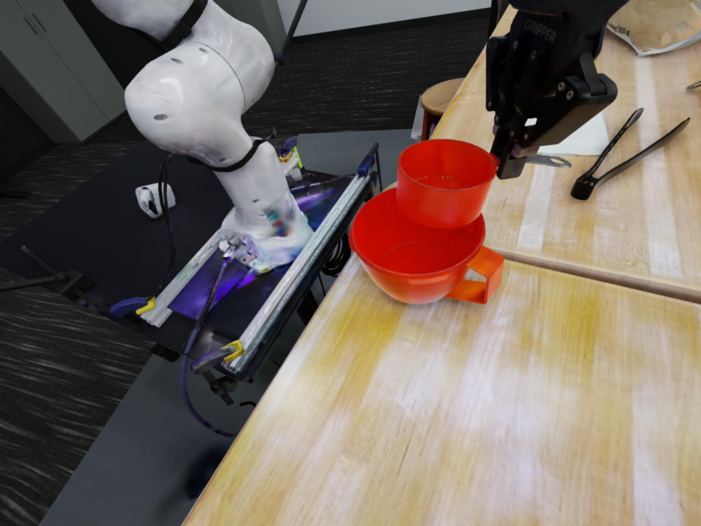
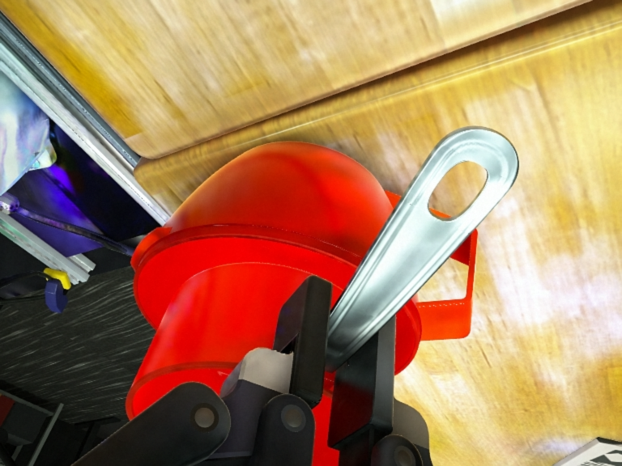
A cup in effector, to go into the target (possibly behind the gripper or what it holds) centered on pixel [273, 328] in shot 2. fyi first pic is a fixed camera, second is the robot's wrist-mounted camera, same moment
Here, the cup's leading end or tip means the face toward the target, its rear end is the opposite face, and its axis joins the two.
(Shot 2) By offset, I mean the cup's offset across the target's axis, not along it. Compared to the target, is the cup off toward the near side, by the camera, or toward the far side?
Toward the near side, 27.8 mm.

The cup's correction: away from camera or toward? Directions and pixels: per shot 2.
Away from the camera.

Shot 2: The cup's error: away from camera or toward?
Toward the camera.

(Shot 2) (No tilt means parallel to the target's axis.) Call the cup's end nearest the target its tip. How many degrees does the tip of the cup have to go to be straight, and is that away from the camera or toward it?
7°, toward the camera

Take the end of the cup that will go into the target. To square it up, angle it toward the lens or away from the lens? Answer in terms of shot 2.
Toward the lens

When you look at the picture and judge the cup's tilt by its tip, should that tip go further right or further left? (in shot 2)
The tip should go further right.

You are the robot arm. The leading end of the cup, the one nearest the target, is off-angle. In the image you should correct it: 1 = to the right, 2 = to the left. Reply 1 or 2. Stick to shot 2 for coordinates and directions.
1

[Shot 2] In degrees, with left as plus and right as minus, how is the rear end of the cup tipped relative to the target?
-2°
